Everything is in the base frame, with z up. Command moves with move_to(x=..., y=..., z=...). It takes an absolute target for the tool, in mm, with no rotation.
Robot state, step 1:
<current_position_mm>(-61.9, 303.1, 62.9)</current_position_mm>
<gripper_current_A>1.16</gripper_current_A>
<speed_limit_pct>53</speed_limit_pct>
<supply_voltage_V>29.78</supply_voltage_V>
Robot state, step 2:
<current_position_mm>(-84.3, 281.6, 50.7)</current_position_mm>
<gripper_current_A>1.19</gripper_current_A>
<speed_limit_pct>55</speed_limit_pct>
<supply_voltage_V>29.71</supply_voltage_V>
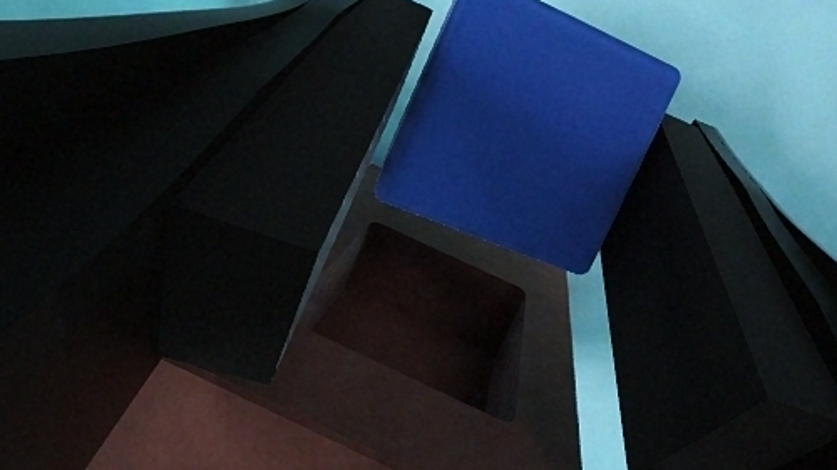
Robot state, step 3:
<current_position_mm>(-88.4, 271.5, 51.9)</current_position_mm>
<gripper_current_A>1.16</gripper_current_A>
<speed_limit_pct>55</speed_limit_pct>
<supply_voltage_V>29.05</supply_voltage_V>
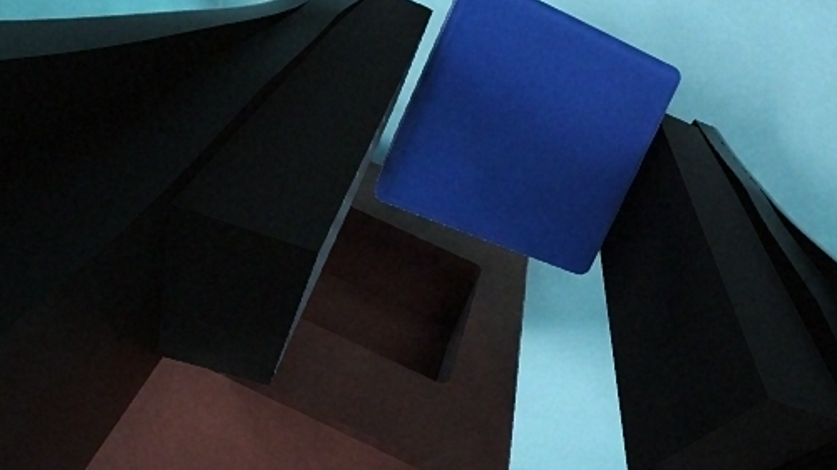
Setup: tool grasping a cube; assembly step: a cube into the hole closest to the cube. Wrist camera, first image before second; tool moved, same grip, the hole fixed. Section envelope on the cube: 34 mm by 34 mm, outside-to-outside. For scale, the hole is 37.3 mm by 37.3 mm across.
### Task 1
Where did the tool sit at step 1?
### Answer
(-61.9, 303.1, 62.9)

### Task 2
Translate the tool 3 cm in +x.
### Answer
move_to(x=-58.4, y=271.5, z=51.9)
